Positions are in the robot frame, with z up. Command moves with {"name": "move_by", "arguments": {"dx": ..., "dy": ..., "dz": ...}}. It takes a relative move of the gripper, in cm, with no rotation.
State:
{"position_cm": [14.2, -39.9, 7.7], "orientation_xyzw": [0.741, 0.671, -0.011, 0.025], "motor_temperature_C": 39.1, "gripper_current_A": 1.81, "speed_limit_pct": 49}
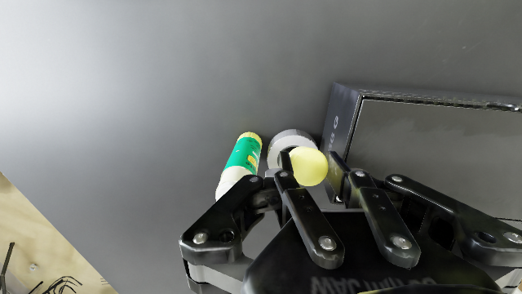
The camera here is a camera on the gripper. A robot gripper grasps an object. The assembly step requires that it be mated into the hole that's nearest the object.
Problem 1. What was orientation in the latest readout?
[0.741, 0.671, -0.011, 0.025]

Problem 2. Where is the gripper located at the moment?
[14.2, -39.9, 7.7]
